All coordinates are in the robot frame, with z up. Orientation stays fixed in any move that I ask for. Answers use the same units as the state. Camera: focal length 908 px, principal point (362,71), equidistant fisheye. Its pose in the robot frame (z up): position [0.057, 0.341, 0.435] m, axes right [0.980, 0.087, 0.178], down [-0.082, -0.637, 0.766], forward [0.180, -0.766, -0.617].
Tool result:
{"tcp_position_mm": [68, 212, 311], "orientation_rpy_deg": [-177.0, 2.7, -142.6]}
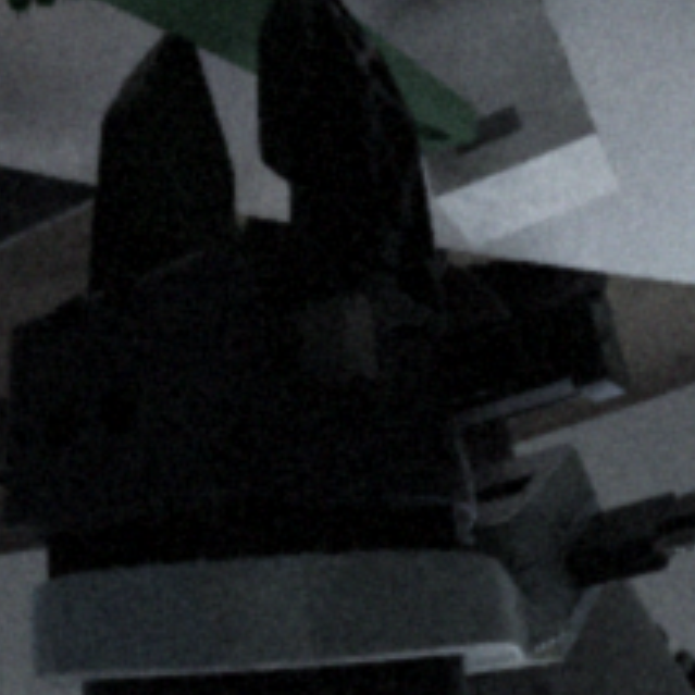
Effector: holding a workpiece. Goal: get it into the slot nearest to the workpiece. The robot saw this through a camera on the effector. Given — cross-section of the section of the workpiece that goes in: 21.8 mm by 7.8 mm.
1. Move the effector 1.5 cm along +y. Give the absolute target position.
[68, 227, 311]

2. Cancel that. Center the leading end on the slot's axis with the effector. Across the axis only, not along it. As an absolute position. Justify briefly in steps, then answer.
Now at [68, 212, 311]
Move by [6, 3, -4]
x: 68 + 6 = 74
y: 212 + 3 = 215
z: 311 - 4 = 307
Answer: [74, 215, 307]
